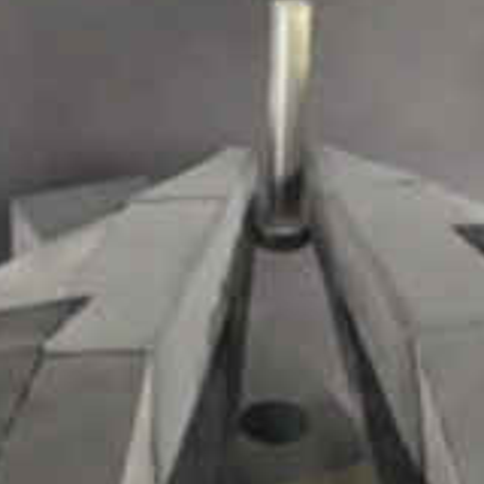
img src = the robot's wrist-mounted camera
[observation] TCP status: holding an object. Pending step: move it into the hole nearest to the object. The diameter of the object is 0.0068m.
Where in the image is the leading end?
(281,240)
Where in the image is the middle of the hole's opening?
(274,421)
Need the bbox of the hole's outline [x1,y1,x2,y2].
[237, 400, 310, 444]
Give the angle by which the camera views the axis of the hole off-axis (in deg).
55 degrees
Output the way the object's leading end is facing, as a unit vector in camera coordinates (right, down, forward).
[-0.03, 0.95, 0.32]
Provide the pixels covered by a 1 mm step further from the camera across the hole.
5.1
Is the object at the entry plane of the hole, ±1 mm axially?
No
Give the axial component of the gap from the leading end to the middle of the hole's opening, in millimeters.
21.2 mm
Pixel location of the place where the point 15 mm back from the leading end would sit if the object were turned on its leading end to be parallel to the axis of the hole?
(285,121)
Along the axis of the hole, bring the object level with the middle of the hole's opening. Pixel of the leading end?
(277,396)
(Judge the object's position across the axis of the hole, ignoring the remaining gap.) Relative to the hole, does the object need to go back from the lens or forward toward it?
Forward toward the lens, 5.0 mm.
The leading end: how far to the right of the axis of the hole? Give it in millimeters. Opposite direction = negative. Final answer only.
0.3
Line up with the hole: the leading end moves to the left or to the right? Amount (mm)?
Left, 0.3 mm
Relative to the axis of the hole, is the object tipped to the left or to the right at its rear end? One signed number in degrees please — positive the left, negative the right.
0
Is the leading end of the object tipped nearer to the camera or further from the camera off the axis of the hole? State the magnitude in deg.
Nearer, 1 degree
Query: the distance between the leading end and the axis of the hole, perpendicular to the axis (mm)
5.1 mm
